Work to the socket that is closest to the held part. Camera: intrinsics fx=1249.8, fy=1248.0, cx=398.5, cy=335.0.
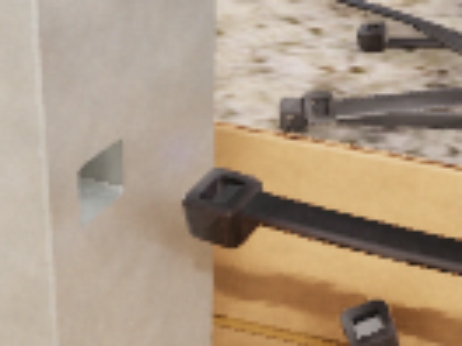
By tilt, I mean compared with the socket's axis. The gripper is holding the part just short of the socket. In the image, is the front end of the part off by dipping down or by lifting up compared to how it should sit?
down
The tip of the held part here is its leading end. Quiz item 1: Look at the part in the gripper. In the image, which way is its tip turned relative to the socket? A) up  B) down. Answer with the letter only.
B
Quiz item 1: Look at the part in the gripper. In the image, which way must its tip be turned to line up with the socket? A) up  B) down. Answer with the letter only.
A
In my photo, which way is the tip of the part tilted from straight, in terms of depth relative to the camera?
Away from the camera
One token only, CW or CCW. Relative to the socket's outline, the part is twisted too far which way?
CCW
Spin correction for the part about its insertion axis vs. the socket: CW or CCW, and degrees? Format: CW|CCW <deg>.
CW 14
